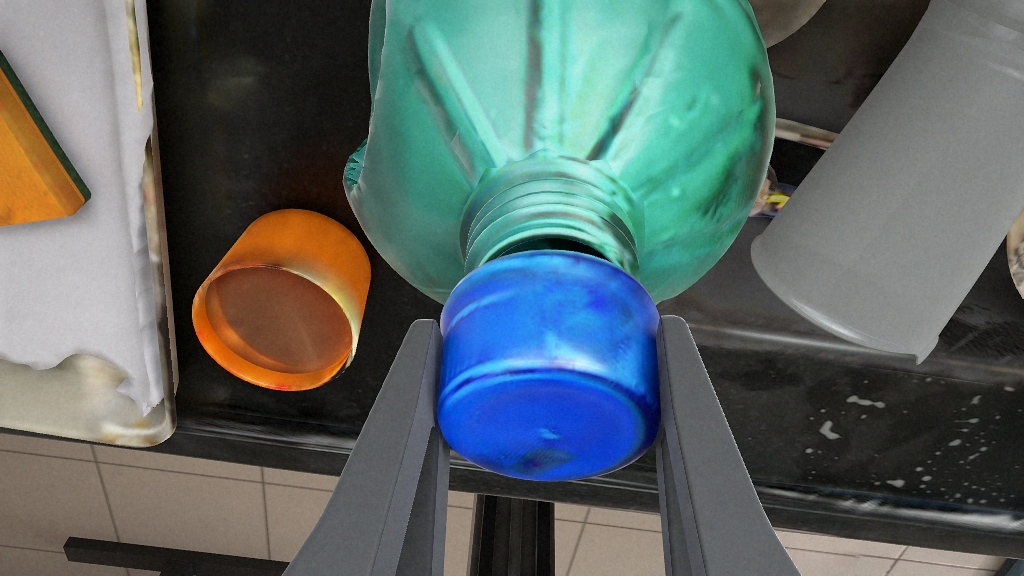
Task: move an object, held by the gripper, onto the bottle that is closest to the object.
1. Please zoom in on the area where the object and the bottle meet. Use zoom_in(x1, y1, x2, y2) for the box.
zoom_in(350, 200, 660, 510)
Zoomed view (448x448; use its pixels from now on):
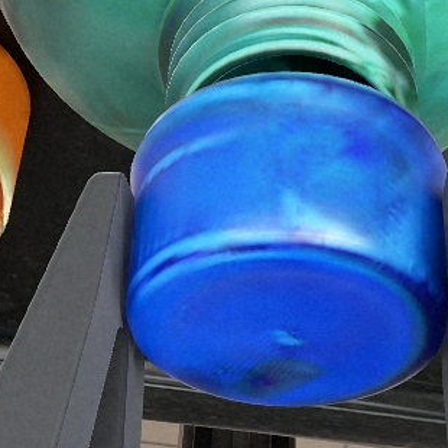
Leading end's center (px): (288, 178)
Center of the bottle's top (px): (291, 145)
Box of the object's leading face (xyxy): [133, 69, 446, 265]
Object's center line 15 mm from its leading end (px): (286, 292)
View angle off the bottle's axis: 37.2 deg
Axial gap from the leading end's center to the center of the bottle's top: 6.0 mm
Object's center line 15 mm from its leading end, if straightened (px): (288, 272)
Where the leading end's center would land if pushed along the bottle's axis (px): (288, 145)
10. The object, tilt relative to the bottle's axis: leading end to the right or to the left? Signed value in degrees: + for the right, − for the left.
0.8
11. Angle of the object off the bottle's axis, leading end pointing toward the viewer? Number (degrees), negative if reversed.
12.1
